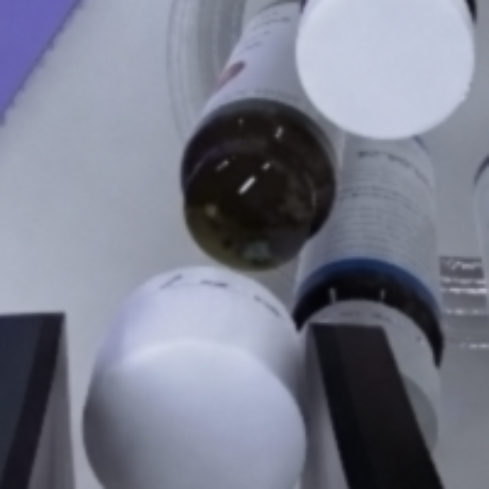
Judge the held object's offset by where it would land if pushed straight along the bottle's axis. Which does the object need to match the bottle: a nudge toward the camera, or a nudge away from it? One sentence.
It needs a nudge away from the camera.
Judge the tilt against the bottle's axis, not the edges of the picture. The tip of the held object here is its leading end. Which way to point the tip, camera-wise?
Toward the camera.
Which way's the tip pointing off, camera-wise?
Away from the camera.
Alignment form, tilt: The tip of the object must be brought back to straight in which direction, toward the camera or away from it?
The tip must be brought back 5° toward the camera.
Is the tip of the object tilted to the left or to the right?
The tip is tilted to the left.
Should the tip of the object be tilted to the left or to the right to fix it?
The tip should be tilted to the right.
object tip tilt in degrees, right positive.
-7
